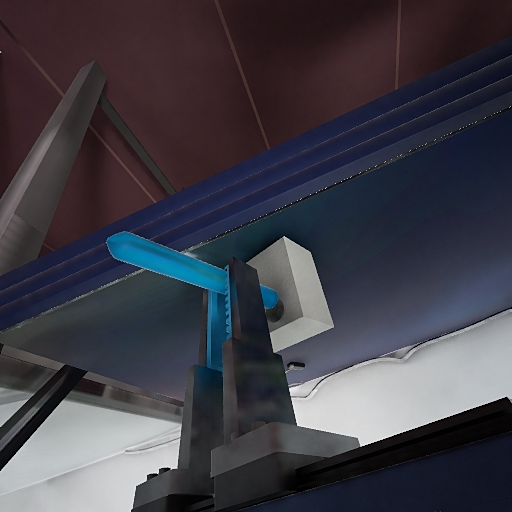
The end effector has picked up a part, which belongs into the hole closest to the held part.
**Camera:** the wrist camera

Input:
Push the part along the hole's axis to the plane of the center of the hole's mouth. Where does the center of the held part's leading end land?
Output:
[272, 299]
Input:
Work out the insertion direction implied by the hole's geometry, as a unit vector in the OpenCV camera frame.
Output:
[0.70, 0.34, 0.63]
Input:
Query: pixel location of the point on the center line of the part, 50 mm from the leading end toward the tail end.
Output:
[203, 274]
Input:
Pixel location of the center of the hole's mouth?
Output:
[274, 310]
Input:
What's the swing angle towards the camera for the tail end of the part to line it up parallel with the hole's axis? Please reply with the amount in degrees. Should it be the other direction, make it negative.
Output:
0
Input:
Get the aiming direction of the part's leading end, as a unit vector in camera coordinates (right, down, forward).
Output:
[0.70, 0.34, 0.63]
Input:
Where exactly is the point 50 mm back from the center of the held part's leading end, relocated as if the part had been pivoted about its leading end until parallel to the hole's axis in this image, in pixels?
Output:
[202, 274]
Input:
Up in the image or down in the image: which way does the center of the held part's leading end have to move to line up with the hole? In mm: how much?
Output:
Down, 6 mm
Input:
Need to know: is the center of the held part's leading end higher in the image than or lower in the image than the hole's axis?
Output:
Higher
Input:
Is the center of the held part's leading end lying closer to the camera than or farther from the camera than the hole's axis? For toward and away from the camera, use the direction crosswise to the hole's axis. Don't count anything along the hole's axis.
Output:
Farther
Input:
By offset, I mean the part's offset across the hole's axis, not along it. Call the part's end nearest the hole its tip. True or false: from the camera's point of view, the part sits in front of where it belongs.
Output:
False
